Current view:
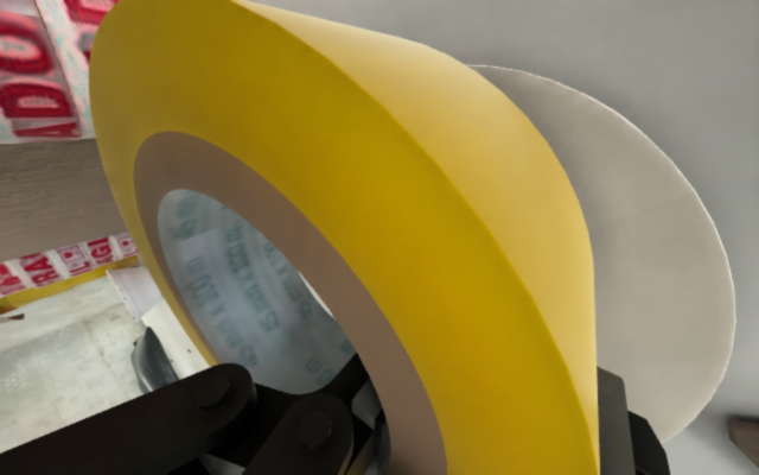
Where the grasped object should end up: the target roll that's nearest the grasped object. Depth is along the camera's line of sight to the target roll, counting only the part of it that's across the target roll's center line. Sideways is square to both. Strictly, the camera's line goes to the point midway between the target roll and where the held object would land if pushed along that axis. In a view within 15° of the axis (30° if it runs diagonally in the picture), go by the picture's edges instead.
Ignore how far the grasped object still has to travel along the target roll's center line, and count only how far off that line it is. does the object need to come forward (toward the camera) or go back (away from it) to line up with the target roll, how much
forward, 4.5 mm
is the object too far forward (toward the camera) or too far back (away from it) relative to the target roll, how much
too far back, 4.5 mm
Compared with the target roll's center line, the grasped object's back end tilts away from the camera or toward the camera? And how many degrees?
0°
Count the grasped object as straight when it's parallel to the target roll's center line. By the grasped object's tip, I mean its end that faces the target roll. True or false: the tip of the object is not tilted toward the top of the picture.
False
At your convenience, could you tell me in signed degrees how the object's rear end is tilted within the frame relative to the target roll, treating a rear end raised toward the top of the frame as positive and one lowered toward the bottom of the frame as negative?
-6°
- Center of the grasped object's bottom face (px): (358, 263)
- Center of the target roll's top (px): (427, 289)
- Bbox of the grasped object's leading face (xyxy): [240, 36, 593, 411]
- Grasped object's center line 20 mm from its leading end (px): (317, 295)
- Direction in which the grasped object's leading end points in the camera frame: [0.55, -0.41, 0.72]
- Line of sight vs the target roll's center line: 43°
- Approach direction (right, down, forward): [0.63, -0.33, 0.71]
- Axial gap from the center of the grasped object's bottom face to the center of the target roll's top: 15.6 mm
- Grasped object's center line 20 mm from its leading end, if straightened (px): (312, 290)
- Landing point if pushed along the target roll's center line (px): (385, 247)
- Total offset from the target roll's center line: 22.6 mm
